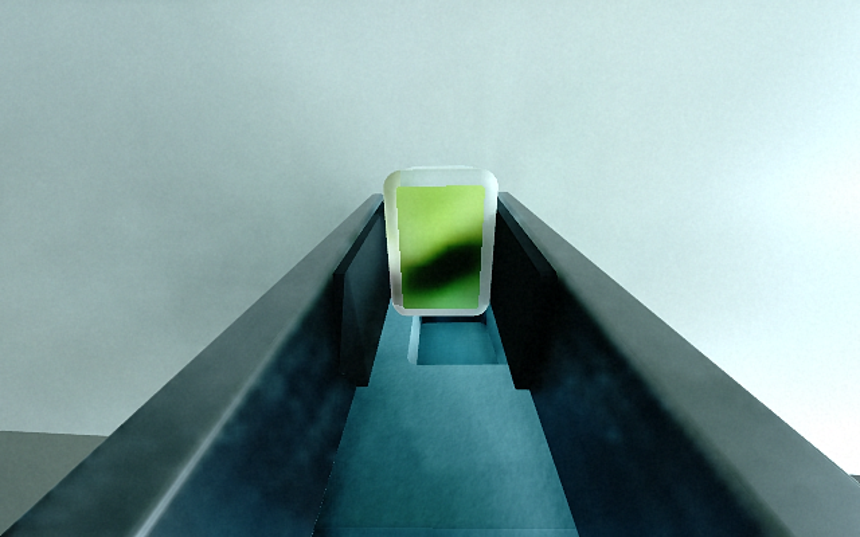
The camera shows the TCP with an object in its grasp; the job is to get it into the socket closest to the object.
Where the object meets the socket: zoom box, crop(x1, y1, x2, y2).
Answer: crop(260, 100, 580, 420)
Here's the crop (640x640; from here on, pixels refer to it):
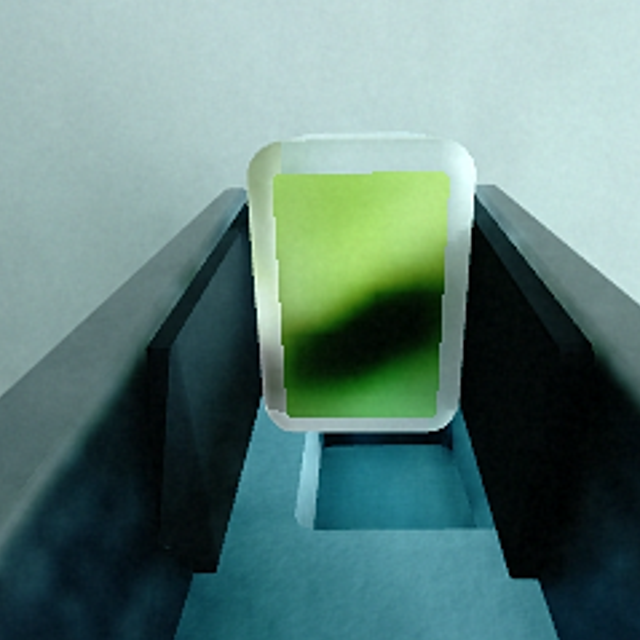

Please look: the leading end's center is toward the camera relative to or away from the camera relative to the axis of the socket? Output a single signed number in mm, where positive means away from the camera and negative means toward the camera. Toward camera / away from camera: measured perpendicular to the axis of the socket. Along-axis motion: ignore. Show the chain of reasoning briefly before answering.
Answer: Leading end at (359, 361), socket at (396, 419)
Gap along the axis ≈ 10.3 mm
Pushed straight in, it lands at (360, 405)
Its miss has a component of 13.6 px away from the camera
Scale that way ≈ 2.34 px/mm
Offset = 13.6 / 2.34 = 5.8 mm
=> +5.8

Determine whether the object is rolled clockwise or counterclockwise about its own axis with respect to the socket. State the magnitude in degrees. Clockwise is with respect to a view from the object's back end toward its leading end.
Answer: Clockwise, 1 degree

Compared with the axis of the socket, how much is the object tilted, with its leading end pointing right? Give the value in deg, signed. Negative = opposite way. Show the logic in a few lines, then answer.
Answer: Leading end at (359, 361)
30 mm back along its center line: (359, 213)
If it were straight, that would be at (358, 212)
The difference has a component of 1.1 px right
At about 5.39 px/mm, that's 1.1 / 5.39 = 0.2 mm
Its back end leans asin(0.2 / 30) = 0° that way
=> 0

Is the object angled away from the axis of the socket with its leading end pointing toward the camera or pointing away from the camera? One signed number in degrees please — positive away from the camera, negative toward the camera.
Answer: +1

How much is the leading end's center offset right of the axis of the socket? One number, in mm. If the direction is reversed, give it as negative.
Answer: -7.4

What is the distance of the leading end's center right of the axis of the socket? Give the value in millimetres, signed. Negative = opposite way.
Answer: -7.4
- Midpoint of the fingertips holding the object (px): (359, 272)
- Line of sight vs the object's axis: 66 degrees
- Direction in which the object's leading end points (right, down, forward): [0.02, 0.93, 0.37]
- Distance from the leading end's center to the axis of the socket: 9.4 mm
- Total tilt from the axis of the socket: 1 degree
